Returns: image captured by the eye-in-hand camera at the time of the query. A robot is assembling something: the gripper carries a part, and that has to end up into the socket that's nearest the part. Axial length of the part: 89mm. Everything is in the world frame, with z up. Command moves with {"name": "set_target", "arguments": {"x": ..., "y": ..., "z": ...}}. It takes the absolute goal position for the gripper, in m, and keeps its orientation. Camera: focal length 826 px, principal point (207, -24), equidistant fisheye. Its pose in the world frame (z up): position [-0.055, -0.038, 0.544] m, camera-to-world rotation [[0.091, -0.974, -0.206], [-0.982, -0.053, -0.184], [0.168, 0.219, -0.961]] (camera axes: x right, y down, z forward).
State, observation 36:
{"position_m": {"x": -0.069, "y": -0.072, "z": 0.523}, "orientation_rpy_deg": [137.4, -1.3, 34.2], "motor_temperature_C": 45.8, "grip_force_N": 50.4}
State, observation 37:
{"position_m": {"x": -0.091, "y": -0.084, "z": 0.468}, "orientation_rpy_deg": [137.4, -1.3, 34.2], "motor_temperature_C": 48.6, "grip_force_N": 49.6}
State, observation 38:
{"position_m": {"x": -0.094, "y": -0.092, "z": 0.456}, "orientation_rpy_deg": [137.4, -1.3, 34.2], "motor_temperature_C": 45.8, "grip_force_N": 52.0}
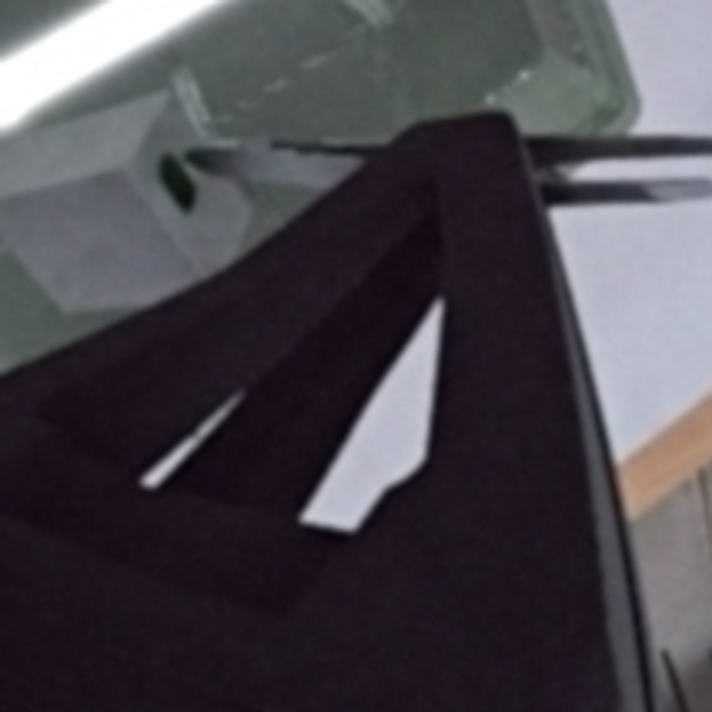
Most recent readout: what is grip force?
52.0 N
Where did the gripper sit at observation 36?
{"x": -0.069, "y": -0.072, "z": 0.523}
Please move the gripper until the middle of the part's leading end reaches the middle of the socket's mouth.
{"name": "set_target", "arguments": {"x": -0.099, "y": -0.091, "z": 0.456}}
